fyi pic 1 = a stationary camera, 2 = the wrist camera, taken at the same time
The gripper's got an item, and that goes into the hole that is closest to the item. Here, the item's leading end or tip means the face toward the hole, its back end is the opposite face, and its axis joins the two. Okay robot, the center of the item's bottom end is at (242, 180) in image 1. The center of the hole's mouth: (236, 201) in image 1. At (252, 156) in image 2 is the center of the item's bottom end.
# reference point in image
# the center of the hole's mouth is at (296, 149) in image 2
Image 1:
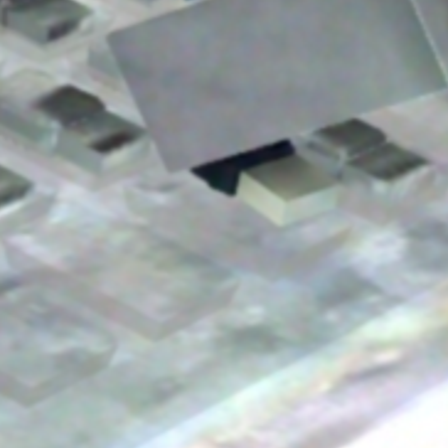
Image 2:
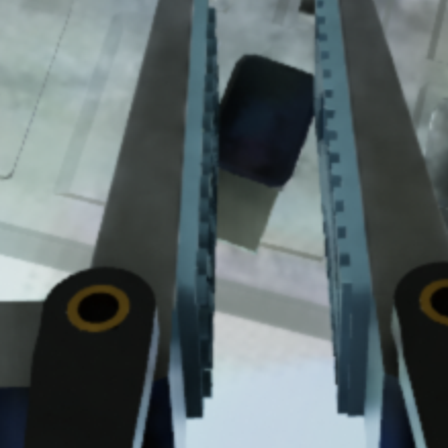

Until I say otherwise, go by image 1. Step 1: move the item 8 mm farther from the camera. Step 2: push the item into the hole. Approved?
No. Swing the item's back end 6° left, pivoting on its leading end. Twist it 5° counterclockwise, as seen from its back end. Then make that move, and push it straight in.

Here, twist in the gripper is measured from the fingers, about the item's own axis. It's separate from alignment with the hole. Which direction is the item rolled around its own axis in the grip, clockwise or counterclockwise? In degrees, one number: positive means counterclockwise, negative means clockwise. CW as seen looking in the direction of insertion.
-21

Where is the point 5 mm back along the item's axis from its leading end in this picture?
(248, 152)

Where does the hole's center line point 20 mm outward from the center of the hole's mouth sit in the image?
(246, 89)

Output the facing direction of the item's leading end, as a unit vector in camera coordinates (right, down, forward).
[-0.20, 0.85, 0.48]

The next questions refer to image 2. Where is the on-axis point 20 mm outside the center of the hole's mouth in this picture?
(295, 109)

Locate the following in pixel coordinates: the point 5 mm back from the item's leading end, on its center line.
(251, 150)

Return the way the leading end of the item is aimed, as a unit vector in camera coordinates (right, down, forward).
[0.01, 0.28, 0.96]

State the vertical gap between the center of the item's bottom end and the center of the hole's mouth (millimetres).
8 mm

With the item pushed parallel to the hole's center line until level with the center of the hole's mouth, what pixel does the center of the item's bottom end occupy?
(254, 171)

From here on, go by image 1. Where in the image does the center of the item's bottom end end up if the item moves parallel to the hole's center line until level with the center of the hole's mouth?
(238, 225)
